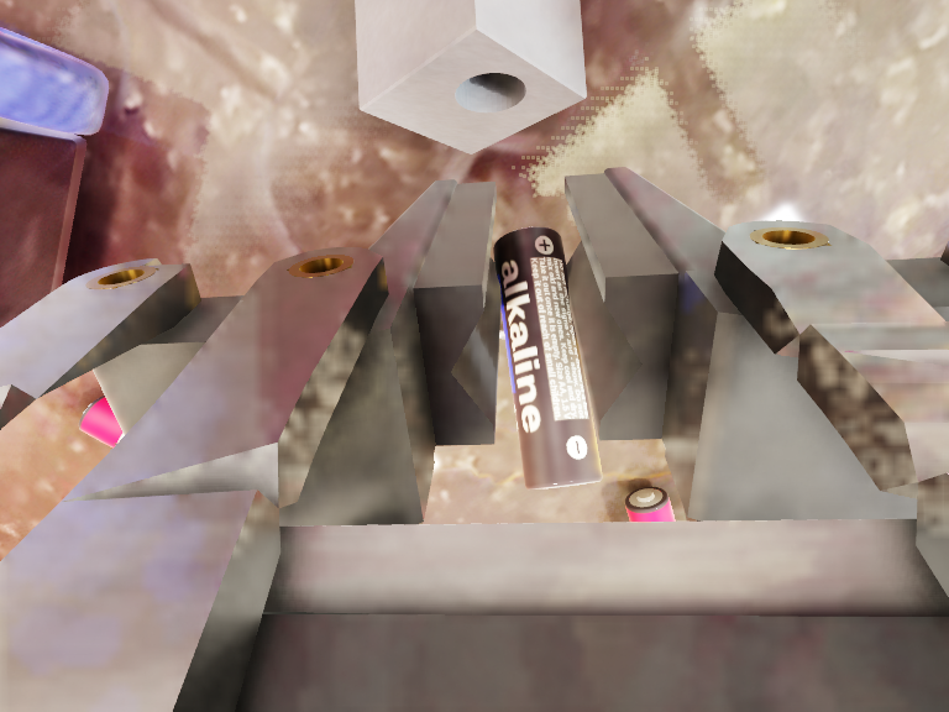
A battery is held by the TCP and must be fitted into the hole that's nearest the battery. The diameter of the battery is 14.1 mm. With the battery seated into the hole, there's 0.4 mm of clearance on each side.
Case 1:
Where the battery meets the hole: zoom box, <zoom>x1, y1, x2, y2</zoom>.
<zoom>300, 0, 840, 540</zoom>
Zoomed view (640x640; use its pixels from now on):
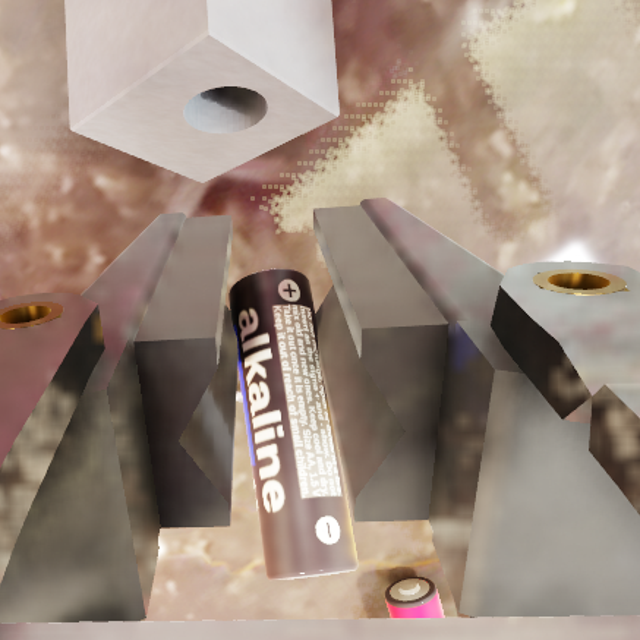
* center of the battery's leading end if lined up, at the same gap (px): (235, 281)
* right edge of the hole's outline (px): (267, 107)

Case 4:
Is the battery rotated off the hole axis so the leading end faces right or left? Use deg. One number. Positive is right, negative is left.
-4

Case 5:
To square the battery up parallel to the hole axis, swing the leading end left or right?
right
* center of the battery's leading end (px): (267, 280)
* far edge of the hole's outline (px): (227, 133)
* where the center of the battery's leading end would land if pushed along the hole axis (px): (256, 110)

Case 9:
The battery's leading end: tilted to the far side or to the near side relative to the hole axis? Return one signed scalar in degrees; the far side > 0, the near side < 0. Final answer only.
10
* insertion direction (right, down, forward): [-0.05, -1.00, 0.07]
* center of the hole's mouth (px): (225, 111)
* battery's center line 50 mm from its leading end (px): (312, 575)
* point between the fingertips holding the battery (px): (274, 280)
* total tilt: 11 degrees
